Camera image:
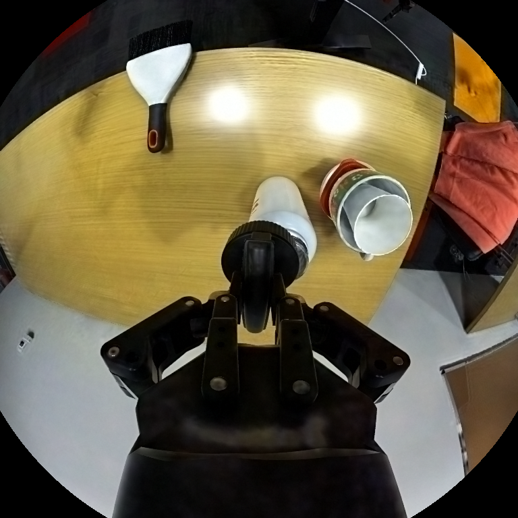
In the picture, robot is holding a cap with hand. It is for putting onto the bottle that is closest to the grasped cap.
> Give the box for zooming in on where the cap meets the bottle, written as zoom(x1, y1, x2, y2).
zoom(190, 150, 360, 320)
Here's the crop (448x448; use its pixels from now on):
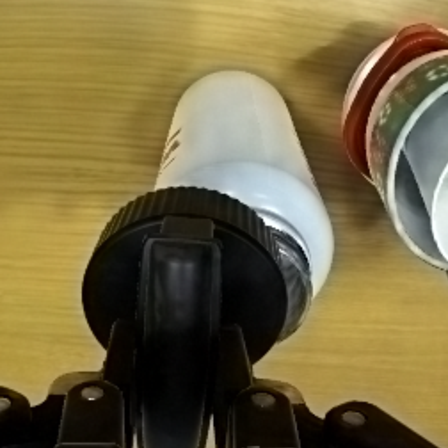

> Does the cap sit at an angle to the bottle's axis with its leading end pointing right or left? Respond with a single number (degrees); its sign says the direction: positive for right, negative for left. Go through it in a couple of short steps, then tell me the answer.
Leading end at (187, 272)
50 mm back along its center line: (176, 366)
If it were straight, that would be at (177, 369)
The difference has a component of 0.9 px left
At about 3.5 px/mm, that's 0.9 / 3.5 = 0.3 mm
Its rear end leans asin(0.3 / 50) = 0° that way
Answer: 0

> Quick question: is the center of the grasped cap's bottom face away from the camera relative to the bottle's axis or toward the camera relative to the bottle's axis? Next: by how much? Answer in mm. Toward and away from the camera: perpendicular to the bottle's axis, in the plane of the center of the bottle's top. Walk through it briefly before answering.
Leading end at (187, 272), bottle at (242, 300)
Gap along the axis ≈ 20.1 mm
Pushed straight on, it lands at (190, 243)
Its miss has a component of 55.8 px toward the camera
Scale that way ≈ 2.07 px/mm
Offset = 55.8 / 2.07 = 27.0 mm
Answer: toward, 27.0 mm

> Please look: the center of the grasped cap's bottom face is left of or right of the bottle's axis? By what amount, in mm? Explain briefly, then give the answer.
Leading end at (187, 272), bottle at (242, 300)
Gap along the axis ≈ 20.1 mm
Pushed straight on, it lands at (190, 243)
Its miss has a component of 52.6 px left
Scale that way ≈ 2.49 px/mm
Offset = 52.6 / 2.49 = 21.1 mm
Answer: left, 21.1 mm

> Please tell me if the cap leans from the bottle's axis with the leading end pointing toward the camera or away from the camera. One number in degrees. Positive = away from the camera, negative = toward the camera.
+1

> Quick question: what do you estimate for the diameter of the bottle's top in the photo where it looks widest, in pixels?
139 px

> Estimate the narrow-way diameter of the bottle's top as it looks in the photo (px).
113 px

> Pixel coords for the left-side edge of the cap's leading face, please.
(95, 270)

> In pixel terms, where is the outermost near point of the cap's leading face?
(186, 184)

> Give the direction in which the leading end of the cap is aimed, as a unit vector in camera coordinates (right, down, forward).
[0.07, -0.56, 0.83]

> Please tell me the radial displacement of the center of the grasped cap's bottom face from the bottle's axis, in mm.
34.2 mm
